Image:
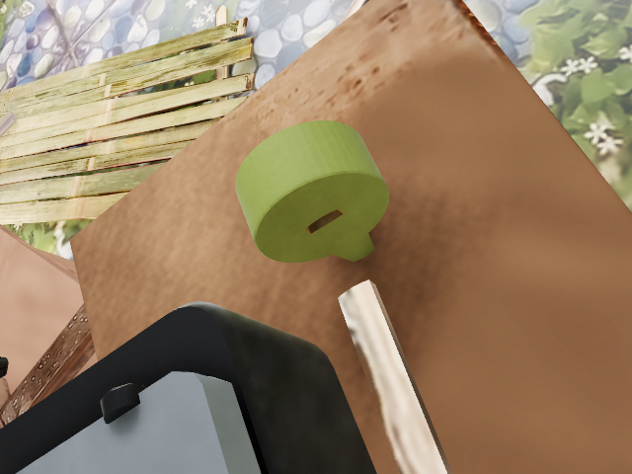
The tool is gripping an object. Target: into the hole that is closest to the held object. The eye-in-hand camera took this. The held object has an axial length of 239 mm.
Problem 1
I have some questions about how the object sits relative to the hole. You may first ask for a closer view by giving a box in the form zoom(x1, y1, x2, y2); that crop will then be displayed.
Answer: zoom(240, 160, 490, 410)
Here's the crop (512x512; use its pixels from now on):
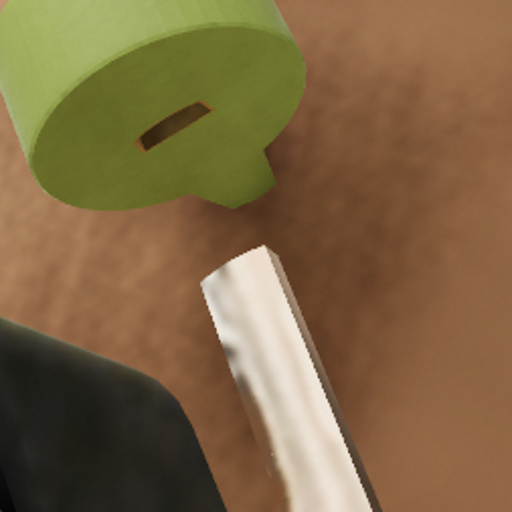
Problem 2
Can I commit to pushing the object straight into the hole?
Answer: Not yet. Swing the object's tail end 3° right and 11° away from the camera, pivoting on its leading end. Then slide it straight in.
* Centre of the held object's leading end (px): (236, 268)
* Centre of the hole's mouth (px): (171, 125)
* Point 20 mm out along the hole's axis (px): (213, 219)
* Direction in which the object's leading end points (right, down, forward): [-0.25, -0.70, 0.67]
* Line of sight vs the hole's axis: 58°
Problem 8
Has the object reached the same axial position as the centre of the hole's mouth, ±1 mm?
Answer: No
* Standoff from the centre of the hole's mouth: 30 mm
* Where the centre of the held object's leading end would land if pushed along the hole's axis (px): (172, 124)
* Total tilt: 11°
